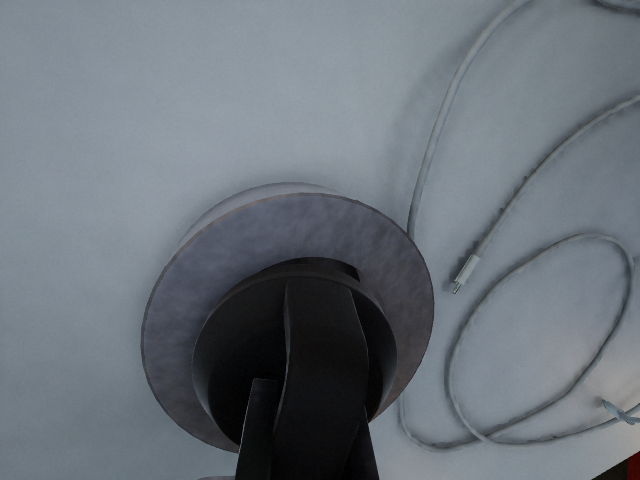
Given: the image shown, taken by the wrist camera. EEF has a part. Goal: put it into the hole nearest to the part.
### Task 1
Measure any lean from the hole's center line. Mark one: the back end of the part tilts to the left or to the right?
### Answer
left
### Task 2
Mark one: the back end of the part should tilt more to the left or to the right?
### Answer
right
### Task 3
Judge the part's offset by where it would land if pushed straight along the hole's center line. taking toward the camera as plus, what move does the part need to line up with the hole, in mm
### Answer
-2.1 mm
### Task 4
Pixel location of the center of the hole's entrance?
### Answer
[304, 340]
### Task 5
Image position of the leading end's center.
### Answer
[297, 349]
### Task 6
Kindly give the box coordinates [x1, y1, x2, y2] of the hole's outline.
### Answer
[210, 256, 385, 413]
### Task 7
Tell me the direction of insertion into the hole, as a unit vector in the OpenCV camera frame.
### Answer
[-0.25, -0.28, 0.93]
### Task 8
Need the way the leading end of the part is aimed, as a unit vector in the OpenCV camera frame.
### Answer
[-0.09, -0.29, 0.95]
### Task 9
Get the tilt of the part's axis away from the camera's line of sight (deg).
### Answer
35.8 degrees
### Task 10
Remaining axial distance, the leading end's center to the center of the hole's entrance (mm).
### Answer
7.2 mm
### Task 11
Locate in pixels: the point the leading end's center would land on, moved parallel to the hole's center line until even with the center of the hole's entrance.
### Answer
[293, 339]
